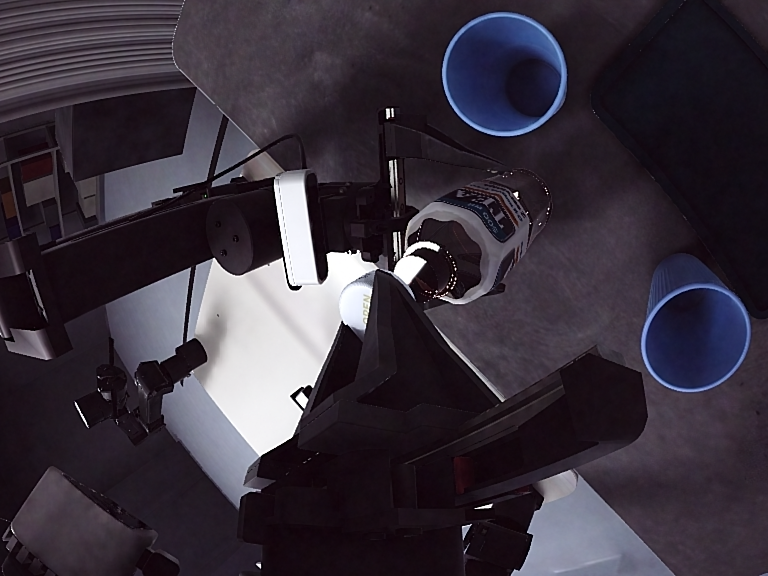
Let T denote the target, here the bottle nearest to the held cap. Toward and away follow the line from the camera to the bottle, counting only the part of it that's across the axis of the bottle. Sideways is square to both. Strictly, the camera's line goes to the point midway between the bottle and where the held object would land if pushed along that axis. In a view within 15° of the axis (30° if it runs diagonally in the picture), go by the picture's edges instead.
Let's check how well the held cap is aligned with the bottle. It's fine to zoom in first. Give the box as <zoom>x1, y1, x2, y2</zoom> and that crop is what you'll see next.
<zoom>350, 230, 480, 360</zoom>
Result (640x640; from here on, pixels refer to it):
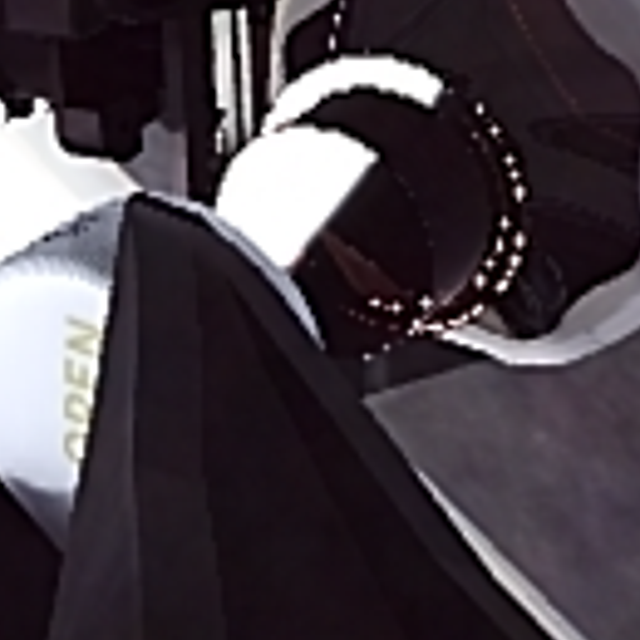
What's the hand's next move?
It's lined up and straight, so slide it straight on.
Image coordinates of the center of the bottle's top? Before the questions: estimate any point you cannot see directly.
(320, 245)
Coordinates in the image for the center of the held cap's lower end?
(182, 353)
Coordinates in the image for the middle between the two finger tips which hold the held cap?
(115, 340)
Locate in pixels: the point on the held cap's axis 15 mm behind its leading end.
(81, 426)
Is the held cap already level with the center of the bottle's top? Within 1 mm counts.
no
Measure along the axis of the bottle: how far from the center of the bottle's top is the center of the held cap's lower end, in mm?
25 mm
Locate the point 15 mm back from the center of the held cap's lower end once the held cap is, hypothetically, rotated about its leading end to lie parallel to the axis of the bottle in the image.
(81, 427)
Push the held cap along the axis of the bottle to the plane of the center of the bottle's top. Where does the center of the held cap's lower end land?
(322, 249)
